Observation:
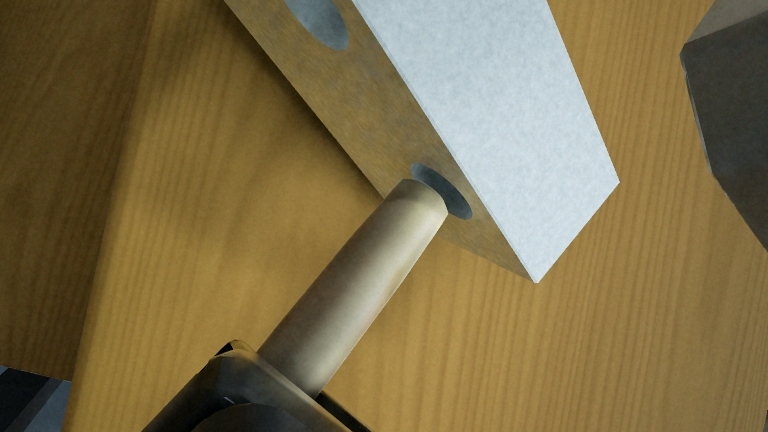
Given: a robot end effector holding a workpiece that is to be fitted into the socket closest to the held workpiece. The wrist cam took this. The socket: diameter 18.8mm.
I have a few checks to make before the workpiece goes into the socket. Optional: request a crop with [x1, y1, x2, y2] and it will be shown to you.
[180, 92, 520, 432]
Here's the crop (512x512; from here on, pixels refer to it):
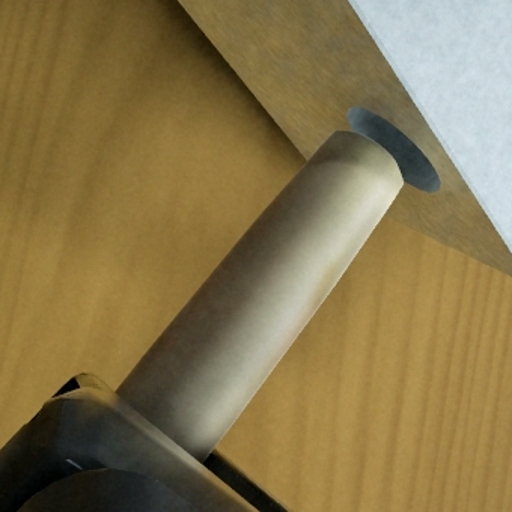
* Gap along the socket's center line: 1.9 mm
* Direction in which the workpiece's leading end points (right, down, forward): [0.61, -0.76, 0.21]
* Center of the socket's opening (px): (392, 150)
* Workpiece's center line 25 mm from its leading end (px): (275, 277)
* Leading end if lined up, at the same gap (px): (384, 159)
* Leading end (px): (374, 150)
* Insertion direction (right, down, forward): [0.67, -0.72, 0.20]
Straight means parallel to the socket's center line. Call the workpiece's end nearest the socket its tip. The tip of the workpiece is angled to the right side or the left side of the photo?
It is angled to the left side.
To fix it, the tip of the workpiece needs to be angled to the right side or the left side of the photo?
It needs to be angled to the right side.
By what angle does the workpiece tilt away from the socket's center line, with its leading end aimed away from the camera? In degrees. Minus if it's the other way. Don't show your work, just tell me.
0.9
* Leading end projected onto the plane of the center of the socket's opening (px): (382, 141)
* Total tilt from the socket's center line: 4.4°
